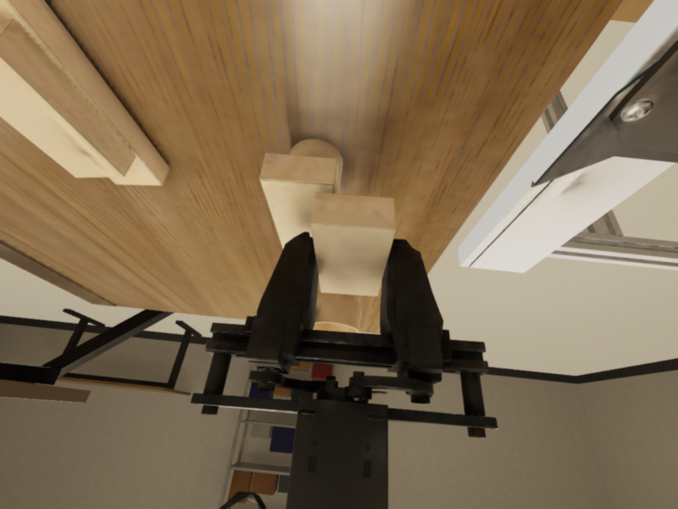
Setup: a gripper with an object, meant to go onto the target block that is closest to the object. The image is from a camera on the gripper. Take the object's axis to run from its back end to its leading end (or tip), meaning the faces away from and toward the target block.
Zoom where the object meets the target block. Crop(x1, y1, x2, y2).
crop(250, 80, 560, 390)
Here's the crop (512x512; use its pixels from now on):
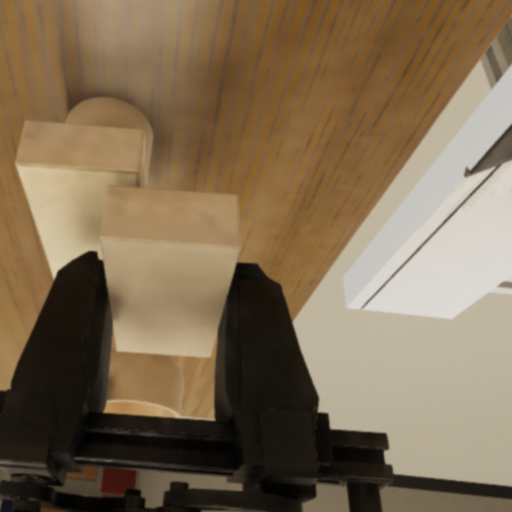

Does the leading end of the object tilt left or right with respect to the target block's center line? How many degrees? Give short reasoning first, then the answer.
Leading end at [168, 263]
10 mm back along its center line: [166, 295]
If it were straight, that would be at [165, 295]
The difference has a component of 0.5 px right
At about 3.76 px/mm, that's 0.5 / 3.76 = 0.1 mm
Its back end leans asin(0.1 / 10) = 1° that way, so its leading end points left
=> Left, 1°

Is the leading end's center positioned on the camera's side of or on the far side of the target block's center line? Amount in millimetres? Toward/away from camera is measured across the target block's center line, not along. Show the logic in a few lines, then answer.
Leading end at [168, 263], target block at [90, 241]
Gap along the axis ≈ 6.6 mm
Pushed straight on, it lands at [170, 244]
Its miss has a component of 8.1 px towards the camera
Scale that way ≈ 1.98 px/mm
Offset = 8.1 / 1.98 = 4.1 mm
=> Camera's side, 4.1 mm

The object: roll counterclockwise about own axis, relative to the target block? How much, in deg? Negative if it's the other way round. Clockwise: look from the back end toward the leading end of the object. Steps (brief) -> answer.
Across its leading end, its midline runs from [115, 260] to [222, 267]
Matched to the target block, that would run from [115, 260] to [222, 266]
So it's rolled about 1° clockwise
=> -1

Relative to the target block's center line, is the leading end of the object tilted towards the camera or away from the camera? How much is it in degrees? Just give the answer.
Away, 1°

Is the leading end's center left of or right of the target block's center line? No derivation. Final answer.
Right

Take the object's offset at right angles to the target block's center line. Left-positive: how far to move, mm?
22.5 mm

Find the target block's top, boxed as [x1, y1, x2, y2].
[9, 162, 146, 296]

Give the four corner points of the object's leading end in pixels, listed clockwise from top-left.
[107, 184], [240, 192], [210, 317], [120, 311]

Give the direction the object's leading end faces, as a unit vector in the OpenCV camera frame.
[0.08, -0.86, 0.50]
